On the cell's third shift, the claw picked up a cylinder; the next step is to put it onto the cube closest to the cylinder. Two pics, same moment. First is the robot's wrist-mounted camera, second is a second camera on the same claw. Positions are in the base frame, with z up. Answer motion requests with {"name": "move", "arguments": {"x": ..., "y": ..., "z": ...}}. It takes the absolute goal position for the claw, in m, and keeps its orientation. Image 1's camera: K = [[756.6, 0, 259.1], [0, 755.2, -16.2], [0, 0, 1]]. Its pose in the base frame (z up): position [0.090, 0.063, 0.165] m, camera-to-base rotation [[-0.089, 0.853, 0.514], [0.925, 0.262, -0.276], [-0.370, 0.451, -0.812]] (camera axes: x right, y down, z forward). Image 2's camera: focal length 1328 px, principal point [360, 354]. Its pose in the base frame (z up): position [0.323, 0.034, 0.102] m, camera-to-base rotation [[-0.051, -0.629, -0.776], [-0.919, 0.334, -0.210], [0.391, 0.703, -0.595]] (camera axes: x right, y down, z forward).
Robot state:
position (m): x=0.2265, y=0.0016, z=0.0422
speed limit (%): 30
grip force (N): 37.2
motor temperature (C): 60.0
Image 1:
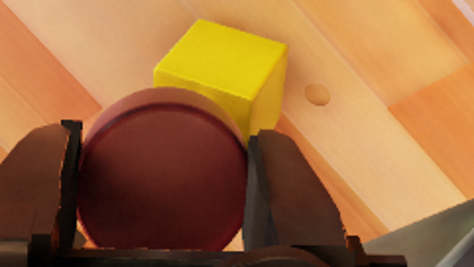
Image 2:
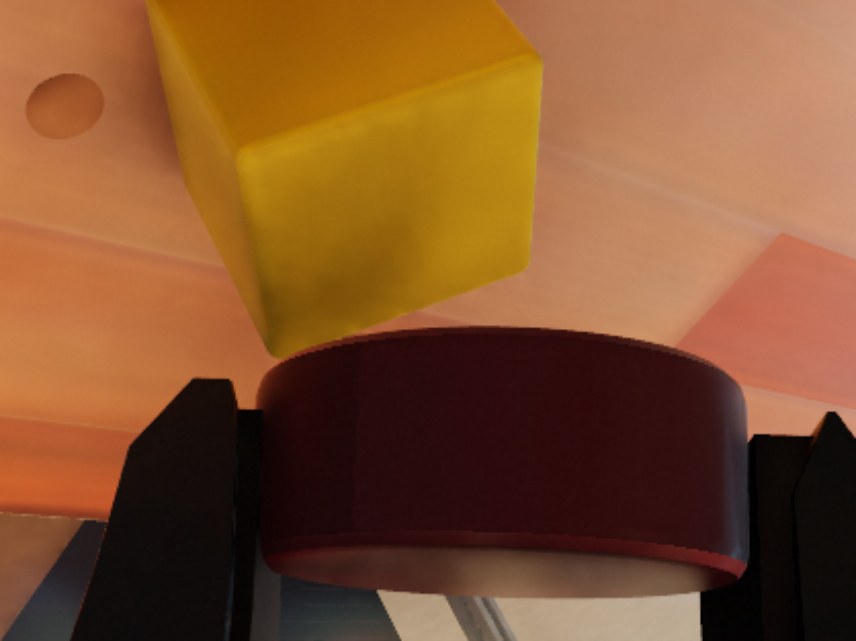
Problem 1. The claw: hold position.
{"name": "move", "arguments": {"x": 0.2265, "y": 0.0016, "z": 0.0422}}

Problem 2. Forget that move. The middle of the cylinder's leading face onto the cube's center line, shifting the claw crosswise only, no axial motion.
{"name": "move", "arguments": {"x": 0.2291, "y": 0.0017, "z": 0.0422}}

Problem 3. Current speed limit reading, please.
30%
